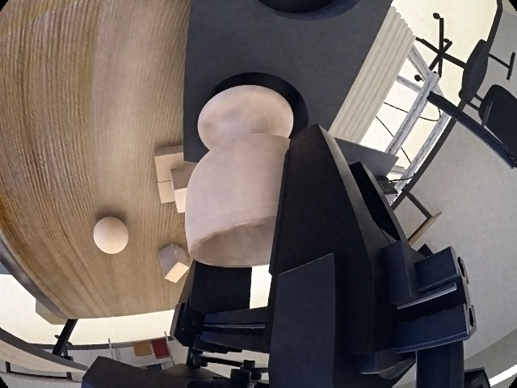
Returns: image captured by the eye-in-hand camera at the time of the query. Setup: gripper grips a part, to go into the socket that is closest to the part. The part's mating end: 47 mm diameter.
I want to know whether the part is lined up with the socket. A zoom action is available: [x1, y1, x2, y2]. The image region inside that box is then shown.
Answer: [110, 0, 410, 300]
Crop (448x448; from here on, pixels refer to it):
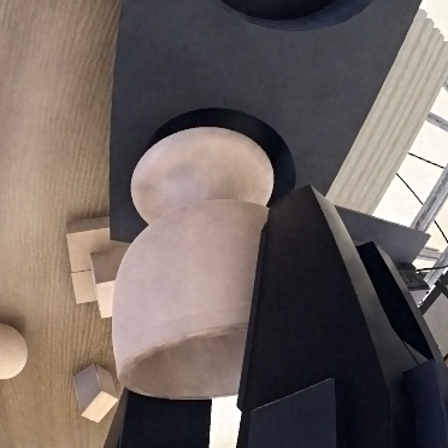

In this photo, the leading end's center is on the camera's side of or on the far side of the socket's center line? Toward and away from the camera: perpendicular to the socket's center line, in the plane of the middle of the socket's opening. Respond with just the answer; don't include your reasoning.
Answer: camera's side

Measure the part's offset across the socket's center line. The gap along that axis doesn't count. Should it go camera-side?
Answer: No.

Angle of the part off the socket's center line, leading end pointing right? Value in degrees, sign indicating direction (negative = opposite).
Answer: -11

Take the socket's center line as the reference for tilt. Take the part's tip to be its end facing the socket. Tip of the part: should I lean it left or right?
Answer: Right.

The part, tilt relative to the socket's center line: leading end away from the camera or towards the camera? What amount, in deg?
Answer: 6° towards

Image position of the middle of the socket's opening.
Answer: (216, 181)

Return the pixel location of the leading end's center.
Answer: (202, 185)

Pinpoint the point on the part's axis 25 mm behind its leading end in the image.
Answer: (212, 249)

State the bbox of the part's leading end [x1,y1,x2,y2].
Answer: [131, 124, 271, 232]

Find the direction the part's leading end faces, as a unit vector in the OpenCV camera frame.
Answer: [-0.14, -0.85, 0.51]

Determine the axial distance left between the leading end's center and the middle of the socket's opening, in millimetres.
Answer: 8.5

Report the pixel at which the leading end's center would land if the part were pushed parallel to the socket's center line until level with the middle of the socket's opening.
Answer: (204, 171)

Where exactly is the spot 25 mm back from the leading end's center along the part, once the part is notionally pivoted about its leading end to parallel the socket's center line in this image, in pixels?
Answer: (194, 242)
